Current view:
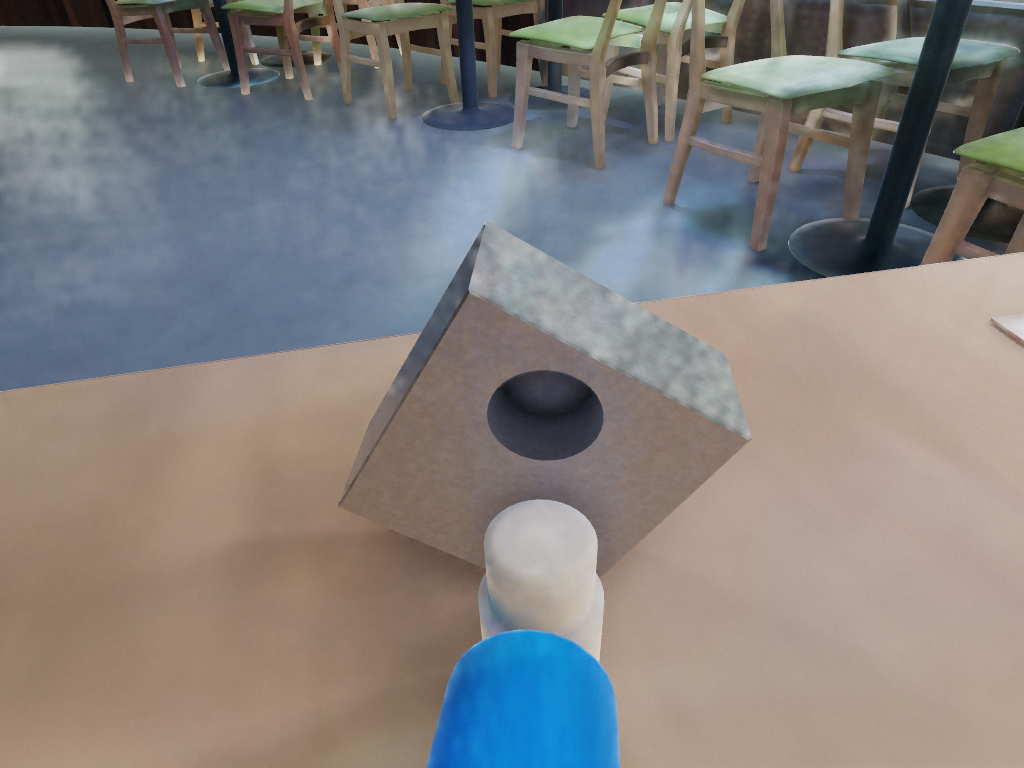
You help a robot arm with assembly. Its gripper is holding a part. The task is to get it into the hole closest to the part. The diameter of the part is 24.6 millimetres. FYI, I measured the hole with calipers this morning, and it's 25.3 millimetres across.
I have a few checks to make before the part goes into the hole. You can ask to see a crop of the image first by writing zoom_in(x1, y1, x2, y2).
zoom_in(100, 158, 710, 768)
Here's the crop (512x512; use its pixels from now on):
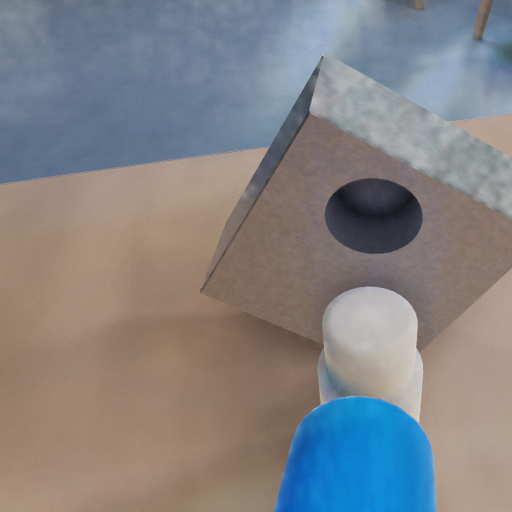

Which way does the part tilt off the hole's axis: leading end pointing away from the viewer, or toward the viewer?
Away

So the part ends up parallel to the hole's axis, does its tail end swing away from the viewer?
Yes

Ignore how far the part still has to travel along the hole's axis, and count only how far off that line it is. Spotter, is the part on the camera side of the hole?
No

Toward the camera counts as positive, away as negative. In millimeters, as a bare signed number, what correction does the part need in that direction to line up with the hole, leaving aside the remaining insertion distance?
2
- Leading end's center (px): (361,456)
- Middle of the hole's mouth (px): (373,217)
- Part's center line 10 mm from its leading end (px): (357,503)
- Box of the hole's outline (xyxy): [325, 178, 422, 253]
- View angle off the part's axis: 41°
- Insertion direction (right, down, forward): [0.08, -0.60, 0.80]
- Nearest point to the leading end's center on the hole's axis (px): (359,451)
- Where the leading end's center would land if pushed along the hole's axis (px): (374,223)
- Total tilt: 21°
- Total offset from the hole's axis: 0.002 m
